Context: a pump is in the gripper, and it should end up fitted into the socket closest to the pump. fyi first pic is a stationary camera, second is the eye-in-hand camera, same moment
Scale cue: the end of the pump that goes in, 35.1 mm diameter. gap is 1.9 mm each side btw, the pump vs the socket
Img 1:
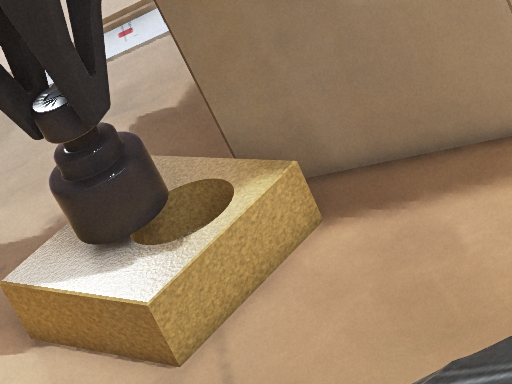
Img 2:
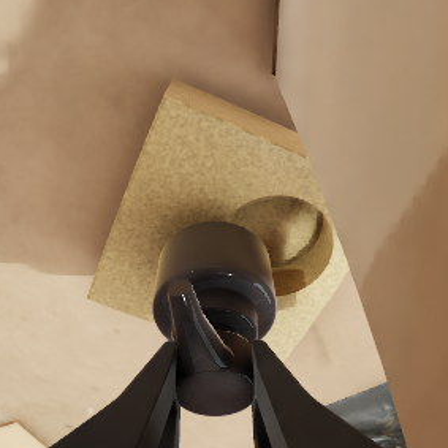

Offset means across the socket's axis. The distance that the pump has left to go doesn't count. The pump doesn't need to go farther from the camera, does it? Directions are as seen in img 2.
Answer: No, it doesn't.

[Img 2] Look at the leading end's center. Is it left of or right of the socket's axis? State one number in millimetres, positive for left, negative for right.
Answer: 20

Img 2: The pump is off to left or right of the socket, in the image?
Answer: Left

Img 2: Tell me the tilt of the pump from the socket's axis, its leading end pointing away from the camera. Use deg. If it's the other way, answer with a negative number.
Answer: -4

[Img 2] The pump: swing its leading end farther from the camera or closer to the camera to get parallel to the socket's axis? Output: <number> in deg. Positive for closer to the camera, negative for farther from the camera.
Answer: -4
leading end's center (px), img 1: (122, 211)
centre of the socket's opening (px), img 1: (181, 211)
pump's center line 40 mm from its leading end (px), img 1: (70, 117)
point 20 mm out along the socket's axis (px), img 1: (157, 162)
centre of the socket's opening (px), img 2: (275, 249)
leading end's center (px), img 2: (214, 267)
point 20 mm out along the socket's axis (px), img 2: (281, 285)
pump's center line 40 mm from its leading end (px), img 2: (214, 366)
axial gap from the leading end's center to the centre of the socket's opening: 6 mm
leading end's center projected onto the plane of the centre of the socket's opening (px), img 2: (214, 257)
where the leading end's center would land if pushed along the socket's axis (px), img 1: (129, 226)

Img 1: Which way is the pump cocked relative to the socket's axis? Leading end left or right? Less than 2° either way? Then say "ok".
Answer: ok
